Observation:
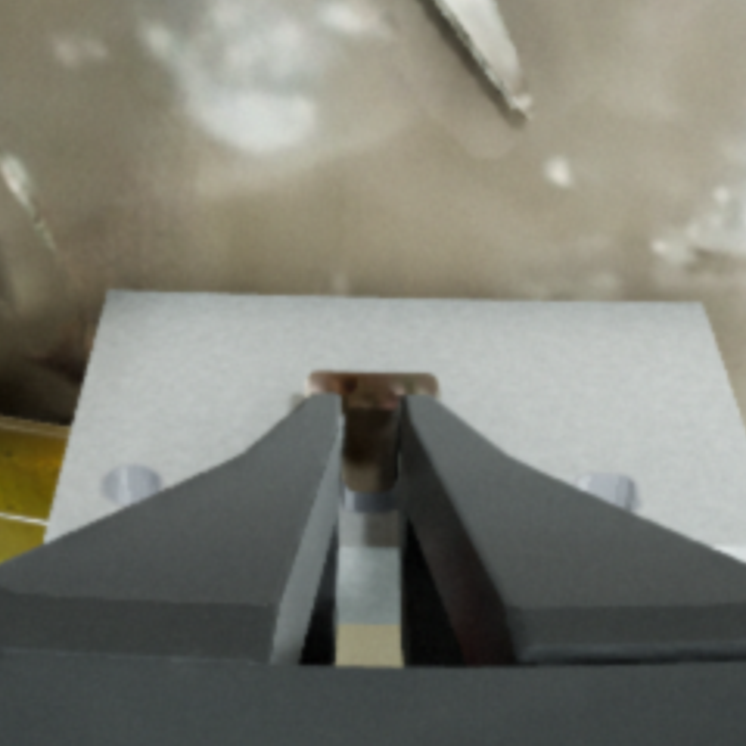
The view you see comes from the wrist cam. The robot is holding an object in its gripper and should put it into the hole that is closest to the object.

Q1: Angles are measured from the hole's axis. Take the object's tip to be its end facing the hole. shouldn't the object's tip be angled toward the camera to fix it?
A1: yes
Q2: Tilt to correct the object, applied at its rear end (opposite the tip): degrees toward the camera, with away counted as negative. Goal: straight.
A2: -8.2°
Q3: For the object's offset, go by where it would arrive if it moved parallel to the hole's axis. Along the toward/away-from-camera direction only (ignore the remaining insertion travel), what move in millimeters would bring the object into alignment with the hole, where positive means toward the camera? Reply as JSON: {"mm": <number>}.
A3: {"mm": -5.0}
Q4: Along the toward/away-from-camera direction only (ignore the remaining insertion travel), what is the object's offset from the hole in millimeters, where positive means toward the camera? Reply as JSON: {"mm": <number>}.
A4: {"mm": 5.0}
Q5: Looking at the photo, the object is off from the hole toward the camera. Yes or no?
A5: Yes
